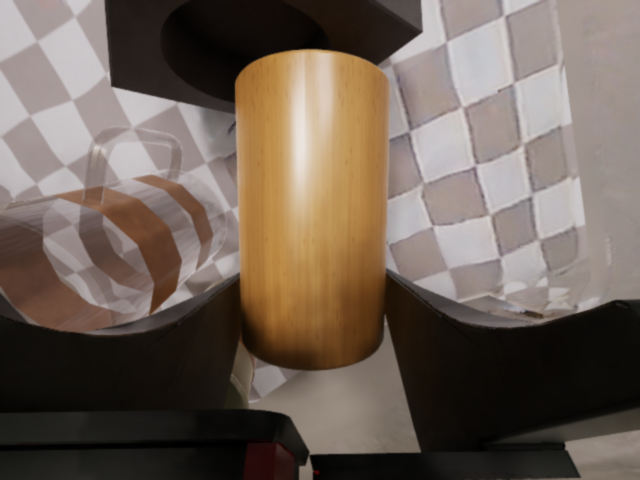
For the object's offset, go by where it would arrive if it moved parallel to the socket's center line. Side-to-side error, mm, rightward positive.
27 mm

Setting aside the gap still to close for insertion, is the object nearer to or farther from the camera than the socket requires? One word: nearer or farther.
farther

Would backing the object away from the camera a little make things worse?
Yes

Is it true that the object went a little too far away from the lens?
Yes

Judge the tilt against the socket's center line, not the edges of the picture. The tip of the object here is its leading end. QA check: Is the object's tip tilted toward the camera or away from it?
The tip is tilted 6° toward the camera.

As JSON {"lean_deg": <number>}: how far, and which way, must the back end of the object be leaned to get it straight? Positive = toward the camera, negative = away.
{"lean_deg": 6}

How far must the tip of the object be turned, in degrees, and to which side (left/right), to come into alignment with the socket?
3 degrees, left
